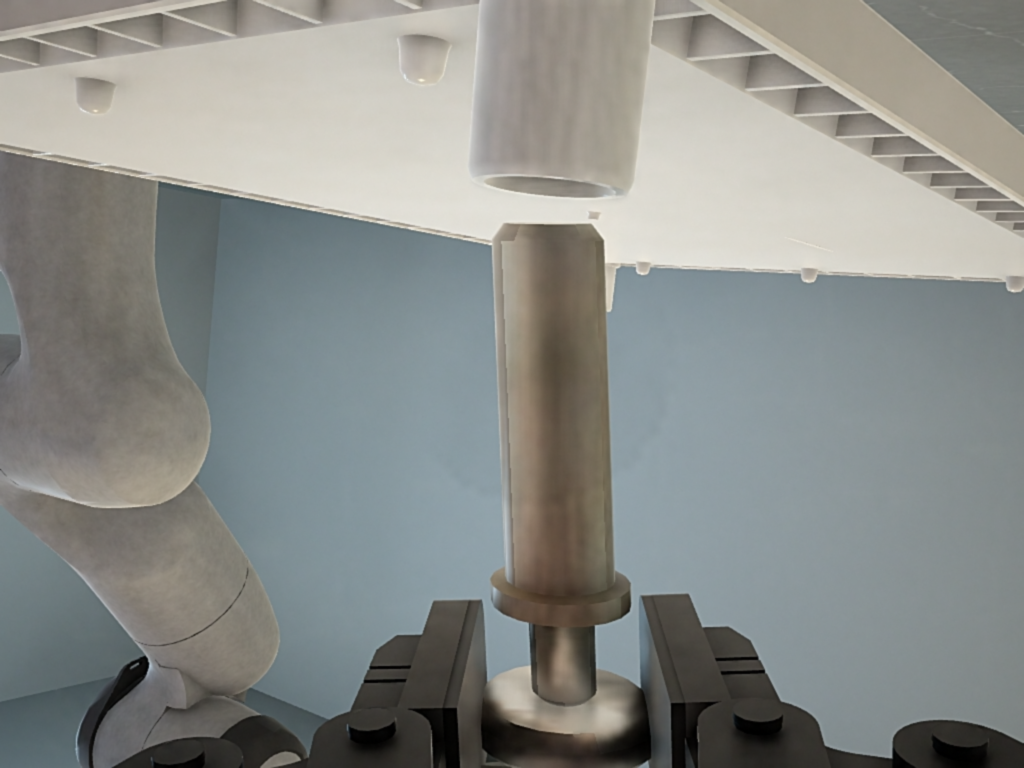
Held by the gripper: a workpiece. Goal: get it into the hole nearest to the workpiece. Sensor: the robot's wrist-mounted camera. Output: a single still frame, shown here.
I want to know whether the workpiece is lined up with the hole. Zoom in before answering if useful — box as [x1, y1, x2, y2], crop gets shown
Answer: [200, 160, 710, 670]
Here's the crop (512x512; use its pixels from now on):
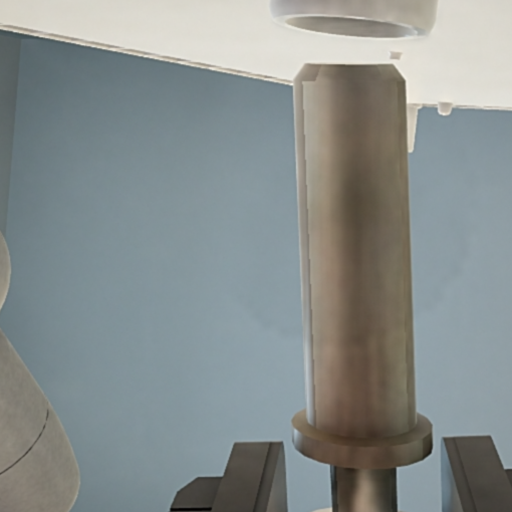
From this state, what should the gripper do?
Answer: Tilt the workpiece's tail end 6° left and 12° to the near side, pivoting on its leading end. Shift the workpiece 0.0017 m to the near side. Then push it straight in.
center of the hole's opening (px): (351, 27)
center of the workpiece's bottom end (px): (348, 60)
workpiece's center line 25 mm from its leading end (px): (349, 258)
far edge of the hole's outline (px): (350, 35)
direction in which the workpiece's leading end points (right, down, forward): [-0.01, -0.97, -0.24]
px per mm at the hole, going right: 8.3
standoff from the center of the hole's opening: 0.0037 m
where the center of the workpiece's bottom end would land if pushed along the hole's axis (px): (351, 29)
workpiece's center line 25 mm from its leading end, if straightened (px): (329, 264)
